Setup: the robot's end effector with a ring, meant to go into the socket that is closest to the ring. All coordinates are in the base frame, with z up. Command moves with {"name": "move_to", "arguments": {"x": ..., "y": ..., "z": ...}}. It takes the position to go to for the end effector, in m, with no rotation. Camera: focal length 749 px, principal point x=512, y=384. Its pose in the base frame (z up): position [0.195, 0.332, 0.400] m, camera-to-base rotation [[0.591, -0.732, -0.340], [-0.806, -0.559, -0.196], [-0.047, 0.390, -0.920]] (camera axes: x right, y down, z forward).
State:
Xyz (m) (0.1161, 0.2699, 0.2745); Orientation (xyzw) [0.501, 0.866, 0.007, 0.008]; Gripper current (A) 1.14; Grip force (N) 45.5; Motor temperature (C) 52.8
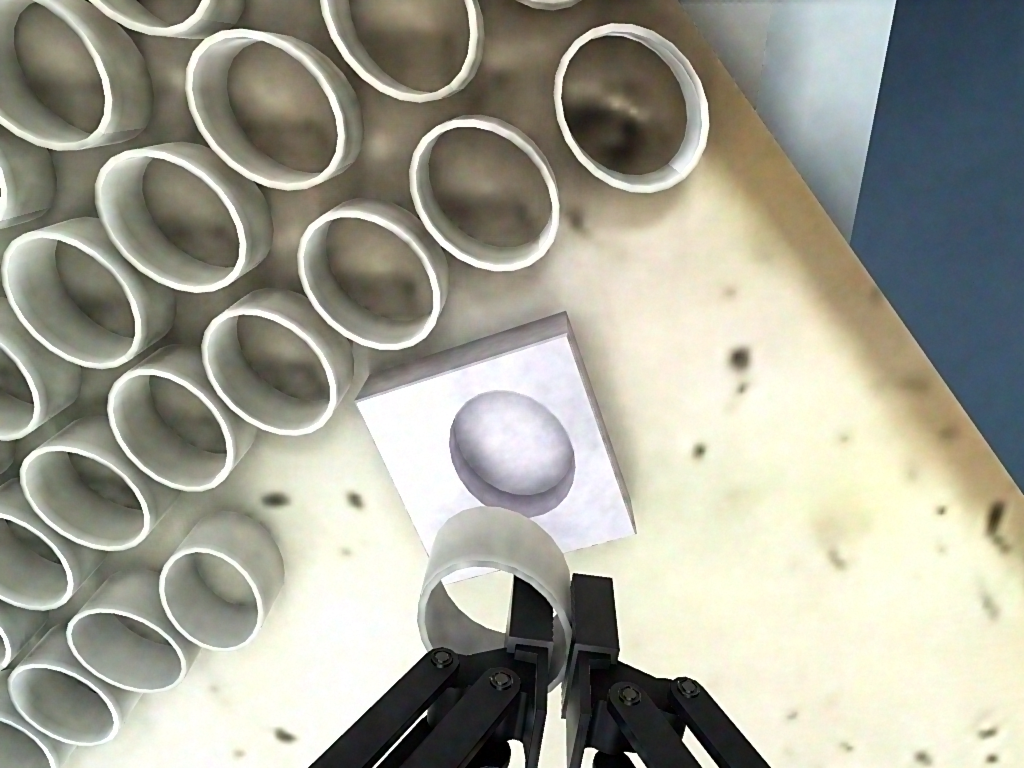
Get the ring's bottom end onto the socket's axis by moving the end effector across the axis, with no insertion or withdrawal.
{"name": "move_to", "arguments": {"x": 0.1250, "y": 0.2754, "z": 0.2745}}

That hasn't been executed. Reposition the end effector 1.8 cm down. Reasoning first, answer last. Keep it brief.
Now at (0.1161, 0.2699, 0.2745)
Move by (0.0000, 0.0000, -0.0180)
x: 0.1161 + 0.0000 = 0.1161
y: 0.2699 + 0.0000 = 0.2699
z: 0.2745 - 0.0180 = 0.2565
Answer: {"name": "move_to", "arguments": {"x": 0.1161, "y": 0.2699, "z": 0.2565}}
